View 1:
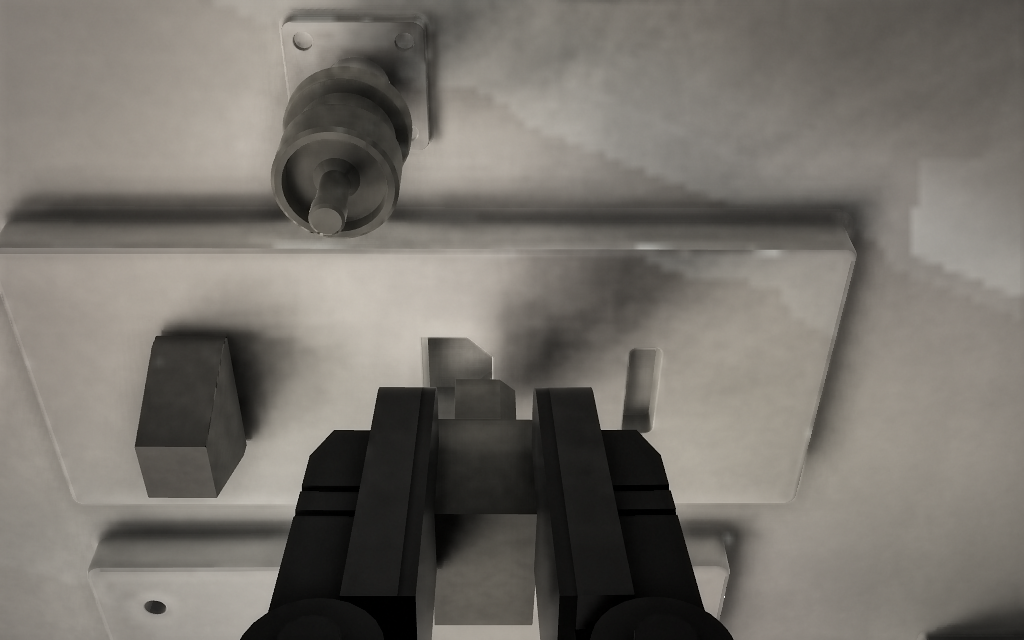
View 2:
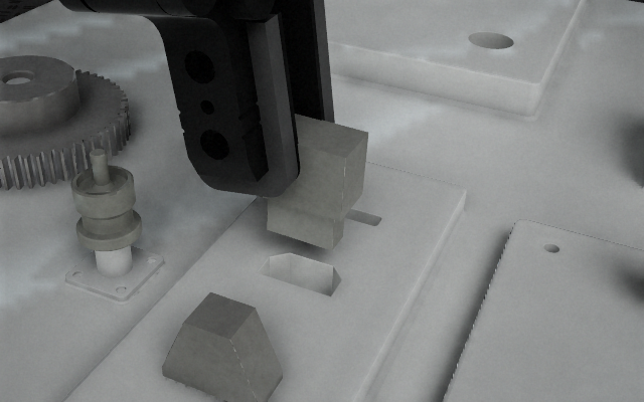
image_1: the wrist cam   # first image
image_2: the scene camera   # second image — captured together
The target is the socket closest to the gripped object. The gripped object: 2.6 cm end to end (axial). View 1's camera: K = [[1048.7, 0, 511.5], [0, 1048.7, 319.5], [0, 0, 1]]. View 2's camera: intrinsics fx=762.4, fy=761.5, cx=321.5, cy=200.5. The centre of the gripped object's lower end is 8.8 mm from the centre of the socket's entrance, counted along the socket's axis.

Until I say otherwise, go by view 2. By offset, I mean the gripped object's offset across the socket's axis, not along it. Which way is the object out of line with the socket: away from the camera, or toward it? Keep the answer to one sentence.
It is out of line away from the camera.
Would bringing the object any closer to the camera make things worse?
No
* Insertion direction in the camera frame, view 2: [-0.04, 0.83, 0.56]
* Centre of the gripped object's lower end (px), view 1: (484, 423)
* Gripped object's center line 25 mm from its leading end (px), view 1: (484, 567)
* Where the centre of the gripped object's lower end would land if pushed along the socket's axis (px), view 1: (484, 382)
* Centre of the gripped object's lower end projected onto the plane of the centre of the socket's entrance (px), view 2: (305, 260)
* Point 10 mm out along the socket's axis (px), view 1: (456, 435)
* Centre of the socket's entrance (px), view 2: (302, 271)
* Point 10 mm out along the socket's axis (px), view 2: (303, 236)
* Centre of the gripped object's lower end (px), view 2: (306, 230)
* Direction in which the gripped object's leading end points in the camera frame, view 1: [-0.02, -0.62, 0.79]
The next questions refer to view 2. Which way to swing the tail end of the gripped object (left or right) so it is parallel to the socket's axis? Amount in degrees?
Left, 1°
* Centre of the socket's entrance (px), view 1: (458, 387)
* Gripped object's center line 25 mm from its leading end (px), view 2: (312, 135)
